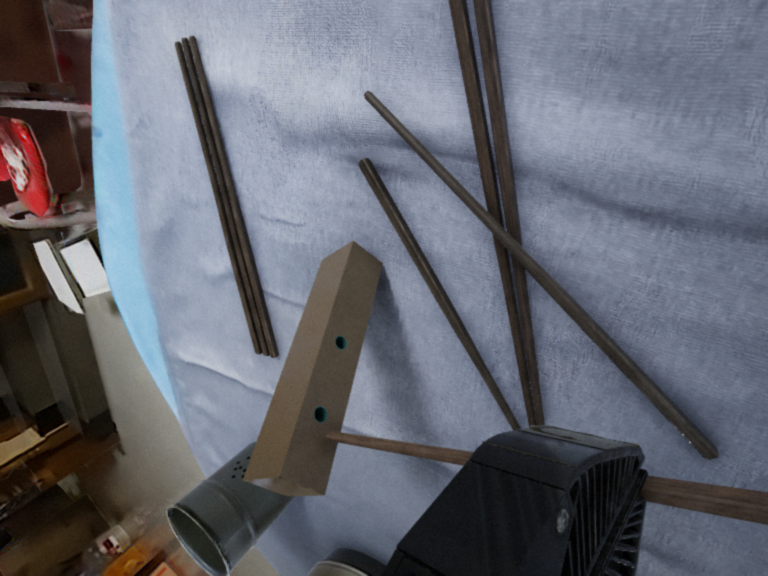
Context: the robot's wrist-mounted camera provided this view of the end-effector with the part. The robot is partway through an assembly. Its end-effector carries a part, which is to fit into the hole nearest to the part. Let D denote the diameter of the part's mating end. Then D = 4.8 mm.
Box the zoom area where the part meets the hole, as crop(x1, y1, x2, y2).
crop(280, 400, 380, 500)
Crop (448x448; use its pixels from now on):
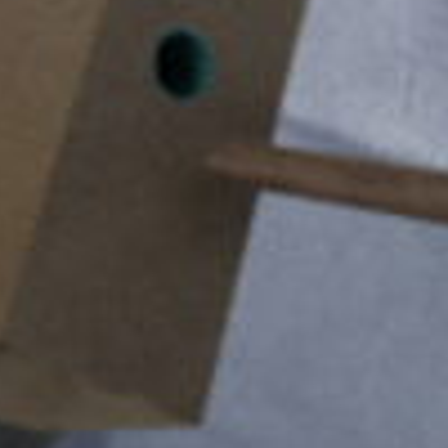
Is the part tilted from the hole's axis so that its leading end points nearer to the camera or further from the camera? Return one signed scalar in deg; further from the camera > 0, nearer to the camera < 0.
-5
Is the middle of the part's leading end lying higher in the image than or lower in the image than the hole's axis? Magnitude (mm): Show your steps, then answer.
Leading end at (216, 159), hole at (181, 64)
Gap along the axis ≈ 3.9 mm
Pushed straight in, it lands at (194, 163)
Its miss has a component of 99.2 px toward the bottom of the picture
Scale that way ≈ 9.61 px/mm
Offset = 99.2 / 9.61 = 10.3 mm
=> 10.3 mm lower
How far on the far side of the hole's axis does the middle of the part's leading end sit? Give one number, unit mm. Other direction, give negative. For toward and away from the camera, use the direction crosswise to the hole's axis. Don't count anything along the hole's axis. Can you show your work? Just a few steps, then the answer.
Leading end at (216, 159), hole at (181, 64)
Gap along the axis ≈ 3.9 mm
Pushed straight in, it lands at (194, 163)
Its miss has a component of 2.5 px nearer to the camera
Scale that way ≈ 7.62 px/mm
Offset = 2.5 / 7.62 = 0.3 mm
=> -0.3
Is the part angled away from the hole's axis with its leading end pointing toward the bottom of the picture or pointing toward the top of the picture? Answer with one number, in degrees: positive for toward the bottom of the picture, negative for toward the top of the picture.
-13
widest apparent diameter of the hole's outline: 67 px
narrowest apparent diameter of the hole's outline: 53 px
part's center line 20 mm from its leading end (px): (353, 182)
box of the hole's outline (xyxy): [154, 31, 208, 98]
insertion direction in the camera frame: [-0.68, 0.32, 0.66]
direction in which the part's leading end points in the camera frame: [-0.77, 0.10, 0.63]
